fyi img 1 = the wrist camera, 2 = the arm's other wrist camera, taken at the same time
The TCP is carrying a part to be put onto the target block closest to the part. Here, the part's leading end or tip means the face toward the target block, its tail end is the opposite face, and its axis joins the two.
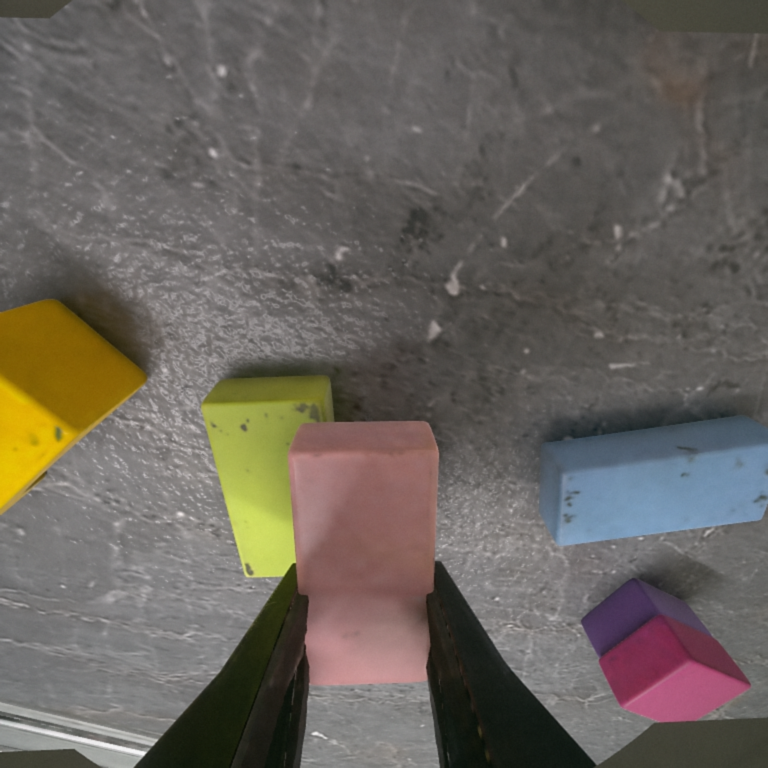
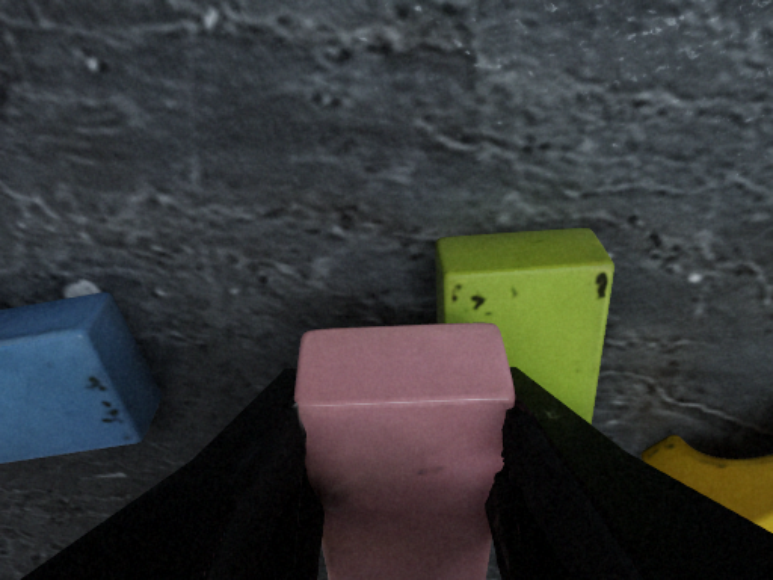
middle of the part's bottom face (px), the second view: (402, 445)
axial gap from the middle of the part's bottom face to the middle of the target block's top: 11.1 mm
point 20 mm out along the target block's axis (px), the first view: (259, 562)
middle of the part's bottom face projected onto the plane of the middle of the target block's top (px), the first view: (366, 502)
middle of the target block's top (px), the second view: (521, 403)
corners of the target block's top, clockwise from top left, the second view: (442, 274), (619, 262), (583, 502), (447, 510)
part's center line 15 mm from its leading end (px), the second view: (407, 523)
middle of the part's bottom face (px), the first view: (366, 533)
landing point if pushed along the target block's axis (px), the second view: (400, 403)
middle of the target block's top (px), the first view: (278, 500)

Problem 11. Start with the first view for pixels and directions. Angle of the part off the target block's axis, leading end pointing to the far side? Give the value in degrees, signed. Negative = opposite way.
+8.4

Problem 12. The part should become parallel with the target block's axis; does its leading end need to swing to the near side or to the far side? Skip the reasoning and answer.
near side

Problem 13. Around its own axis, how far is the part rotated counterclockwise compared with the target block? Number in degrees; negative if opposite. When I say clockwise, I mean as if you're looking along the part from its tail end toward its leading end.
-1.8
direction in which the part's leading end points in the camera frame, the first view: [-0.03, -0.29, 0.96]
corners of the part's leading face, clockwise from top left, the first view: (298, 420), (429, 419), (422, 626), (313, 629)

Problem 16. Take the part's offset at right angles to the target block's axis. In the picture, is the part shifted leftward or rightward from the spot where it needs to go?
It's shifted rightward.

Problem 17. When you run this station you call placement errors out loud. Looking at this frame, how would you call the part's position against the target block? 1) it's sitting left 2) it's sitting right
2
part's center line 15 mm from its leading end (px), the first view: (365, 580)
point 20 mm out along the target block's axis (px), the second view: (546, 483)

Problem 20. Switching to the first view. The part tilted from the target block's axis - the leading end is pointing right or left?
right

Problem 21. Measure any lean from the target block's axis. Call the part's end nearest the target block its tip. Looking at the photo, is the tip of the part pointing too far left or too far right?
It's pointing too far right.

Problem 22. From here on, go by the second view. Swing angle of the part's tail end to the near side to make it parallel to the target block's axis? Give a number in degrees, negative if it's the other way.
+8.5

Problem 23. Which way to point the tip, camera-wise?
Away from the camera.

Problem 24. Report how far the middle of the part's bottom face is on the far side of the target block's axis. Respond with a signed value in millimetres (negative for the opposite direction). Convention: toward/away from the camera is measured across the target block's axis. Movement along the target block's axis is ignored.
-5.0

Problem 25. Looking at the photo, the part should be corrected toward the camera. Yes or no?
No
